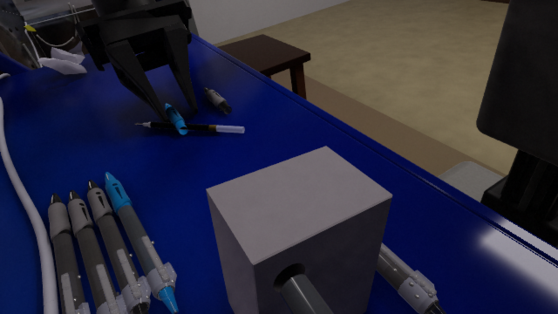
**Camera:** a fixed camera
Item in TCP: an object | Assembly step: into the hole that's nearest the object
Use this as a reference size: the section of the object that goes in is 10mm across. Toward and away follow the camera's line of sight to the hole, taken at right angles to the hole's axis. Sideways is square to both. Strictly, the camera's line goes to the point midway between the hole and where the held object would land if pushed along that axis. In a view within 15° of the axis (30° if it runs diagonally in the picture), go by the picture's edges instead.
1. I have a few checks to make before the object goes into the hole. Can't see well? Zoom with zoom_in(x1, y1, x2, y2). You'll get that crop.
zoom_in(260, 214, 360, 314)
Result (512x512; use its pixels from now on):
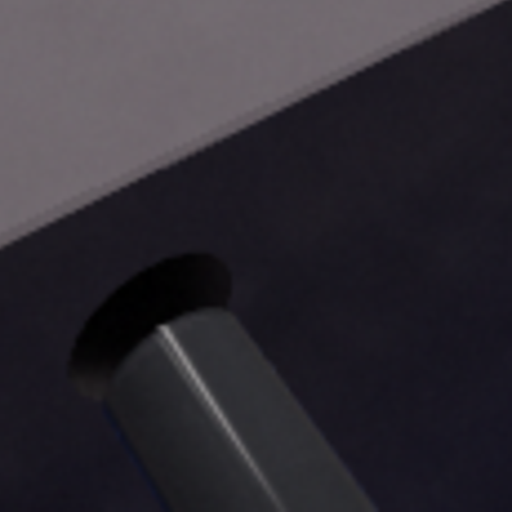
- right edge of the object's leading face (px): (236, 317)
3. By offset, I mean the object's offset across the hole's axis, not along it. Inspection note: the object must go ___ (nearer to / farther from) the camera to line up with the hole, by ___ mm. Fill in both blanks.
Nearer to, 2.5 mm
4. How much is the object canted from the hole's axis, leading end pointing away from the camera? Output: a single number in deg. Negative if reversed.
-1
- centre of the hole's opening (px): (151, 326)
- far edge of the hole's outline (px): (179, 366)
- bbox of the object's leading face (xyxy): [102, 308, 238, 426]
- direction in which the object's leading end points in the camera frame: [-0.50, -0.49, 0.71]
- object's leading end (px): (172, 368)
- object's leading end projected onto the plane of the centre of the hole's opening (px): (158, 348)
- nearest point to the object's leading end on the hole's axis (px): (165, 346)
